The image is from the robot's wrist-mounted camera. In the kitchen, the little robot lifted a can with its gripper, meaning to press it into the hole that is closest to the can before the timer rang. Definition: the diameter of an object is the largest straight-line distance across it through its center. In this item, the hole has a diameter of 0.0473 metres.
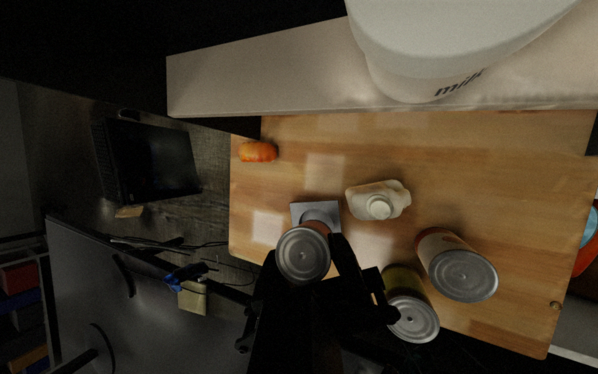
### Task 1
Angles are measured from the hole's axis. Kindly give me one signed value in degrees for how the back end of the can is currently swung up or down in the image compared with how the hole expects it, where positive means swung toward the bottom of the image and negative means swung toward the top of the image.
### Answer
-10.9°
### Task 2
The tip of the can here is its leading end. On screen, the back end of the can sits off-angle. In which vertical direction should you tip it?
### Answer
Down
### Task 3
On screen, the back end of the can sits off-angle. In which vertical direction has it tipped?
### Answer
Up
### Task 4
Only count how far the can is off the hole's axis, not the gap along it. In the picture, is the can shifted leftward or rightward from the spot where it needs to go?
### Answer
It's shifted rightward.
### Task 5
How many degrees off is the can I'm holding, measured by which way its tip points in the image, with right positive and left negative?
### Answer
-8.5°
